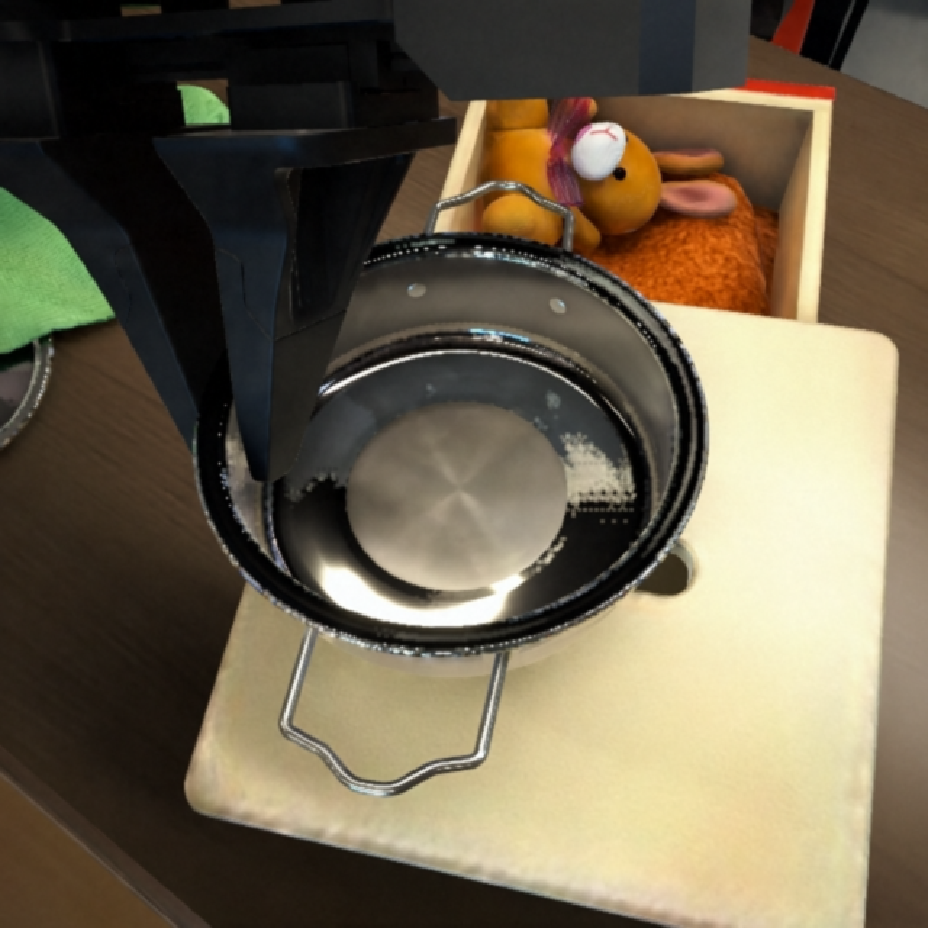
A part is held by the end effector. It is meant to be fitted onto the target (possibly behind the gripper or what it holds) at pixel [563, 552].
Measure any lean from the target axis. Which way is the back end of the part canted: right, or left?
It's canted right.

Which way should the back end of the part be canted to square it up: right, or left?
It should be canted left.

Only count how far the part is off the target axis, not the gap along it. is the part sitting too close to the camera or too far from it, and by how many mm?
too far from the camera, 8.3 mm

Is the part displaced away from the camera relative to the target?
Yes

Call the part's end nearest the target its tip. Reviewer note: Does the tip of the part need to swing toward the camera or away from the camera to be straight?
The tip needs to swing 10° away from the camera.

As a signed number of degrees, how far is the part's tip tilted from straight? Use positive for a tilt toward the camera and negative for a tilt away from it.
+10°

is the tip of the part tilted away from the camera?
no

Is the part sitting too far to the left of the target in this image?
Yes

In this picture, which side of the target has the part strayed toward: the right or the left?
It has strayed toward the left.

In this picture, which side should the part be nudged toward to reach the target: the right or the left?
It should be nudged toward the right.
